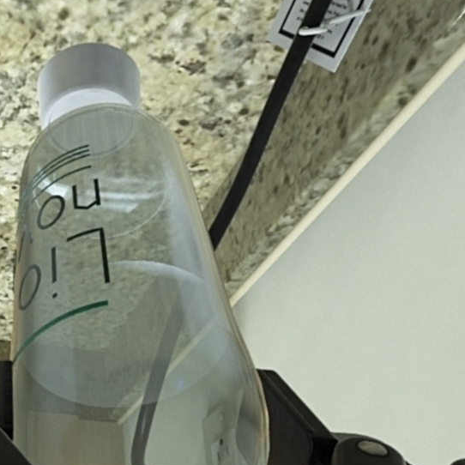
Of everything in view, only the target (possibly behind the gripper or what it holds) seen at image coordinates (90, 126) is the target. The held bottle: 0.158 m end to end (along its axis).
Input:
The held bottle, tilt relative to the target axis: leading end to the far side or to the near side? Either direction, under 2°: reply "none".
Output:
Far side
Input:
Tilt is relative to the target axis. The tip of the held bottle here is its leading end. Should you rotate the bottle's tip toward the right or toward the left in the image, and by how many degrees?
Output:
Toward the right, 2.3°
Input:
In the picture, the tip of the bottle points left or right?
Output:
left
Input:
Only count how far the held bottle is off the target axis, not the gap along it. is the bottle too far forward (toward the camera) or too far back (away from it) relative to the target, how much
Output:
too far back, 9.1 mm
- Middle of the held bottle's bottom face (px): (101, 175)
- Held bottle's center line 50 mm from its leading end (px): (113, 268)
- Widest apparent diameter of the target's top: 97 px
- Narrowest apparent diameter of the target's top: 71 px
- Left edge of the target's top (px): (42, 129)
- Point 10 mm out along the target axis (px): (91, 147)
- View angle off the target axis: 44.2°
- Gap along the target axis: 14.4 mm
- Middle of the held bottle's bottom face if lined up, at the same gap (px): (91, 157)
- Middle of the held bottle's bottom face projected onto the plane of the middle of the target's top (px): (100, 144)
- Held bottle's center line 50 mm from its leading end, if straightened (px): (107, 298)
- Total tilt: 15.7°
